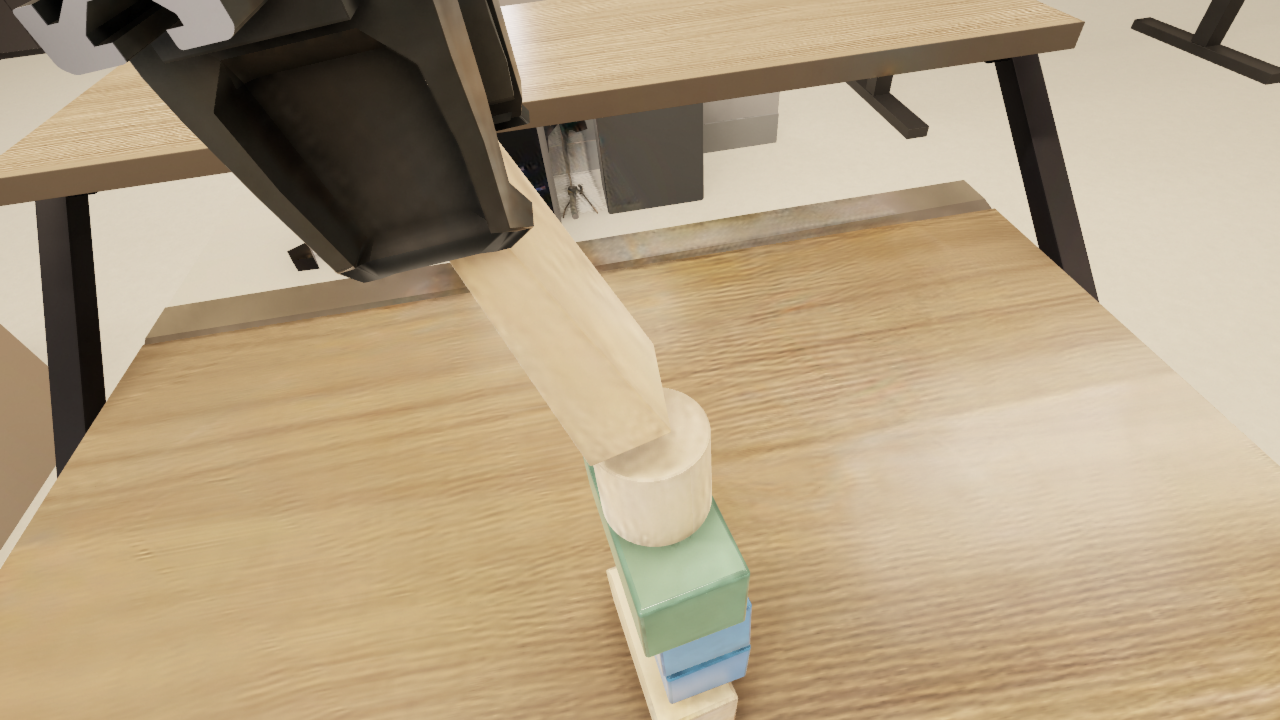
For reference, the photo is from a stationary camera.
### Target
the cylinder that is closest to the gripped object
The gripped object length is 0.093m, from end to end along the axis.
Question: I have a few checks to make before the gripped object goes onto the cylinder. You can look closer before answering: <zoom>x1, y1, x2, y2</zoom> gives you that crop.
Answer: <zoom>340, 110, 820, 590</zoom>
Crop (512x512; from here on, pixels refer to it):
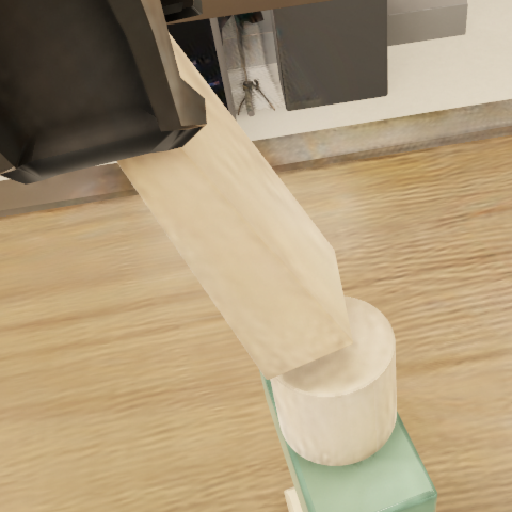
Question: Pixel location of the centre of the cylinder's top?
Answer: (329,340)
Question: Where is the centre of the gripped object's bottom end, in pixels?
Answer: (301,315)
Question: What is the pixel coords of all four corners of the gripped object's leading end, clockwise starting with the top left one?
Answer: (259,284), (331,256), (350,351), (267,381)
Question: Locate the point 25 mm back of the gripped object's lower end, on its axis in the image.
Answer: (247,244)
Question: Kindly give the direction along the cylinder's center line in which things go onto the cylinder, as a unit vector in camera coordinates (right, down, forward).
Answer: [0.08, 0.70, 0.71]
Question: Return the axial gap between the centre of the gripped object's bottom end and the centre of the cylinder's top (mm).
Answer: 7
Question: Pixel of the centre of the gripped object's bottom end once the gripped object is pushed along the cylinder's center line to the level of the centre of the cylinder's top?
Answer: (304,336)
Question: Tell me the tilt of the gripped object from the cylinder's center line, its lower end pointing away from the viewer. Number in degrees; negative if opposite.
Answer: 1.4
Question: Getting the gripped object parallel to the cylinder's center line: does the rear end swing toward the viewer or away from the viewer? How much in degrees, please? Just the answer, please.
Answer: 1.4 degrees away
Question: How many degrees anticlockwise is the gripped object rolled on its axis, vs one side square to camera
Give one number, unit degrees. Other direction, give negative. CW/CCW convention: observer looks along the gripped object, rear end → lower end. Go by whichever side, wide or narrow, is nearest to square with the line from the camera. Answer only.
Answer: -21.7
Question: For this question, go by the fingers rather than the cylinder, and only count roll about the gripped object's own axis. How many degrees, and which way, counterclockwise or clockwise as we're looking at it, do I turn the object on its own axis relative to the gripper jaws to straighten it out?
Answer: 2.6 degrees counterclockwise
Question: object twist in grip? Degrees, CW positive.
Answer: +2.6°
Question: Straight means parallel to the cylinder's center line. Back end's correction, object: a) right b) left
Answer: a
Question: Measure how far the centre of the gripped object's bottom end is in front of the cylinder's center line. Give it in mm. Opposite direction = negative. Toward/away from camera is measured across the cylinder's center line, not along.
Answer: -2
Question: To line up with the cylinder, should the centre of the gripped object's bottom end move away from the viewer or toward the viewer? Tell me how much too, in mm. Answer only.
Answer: 2 mm toward
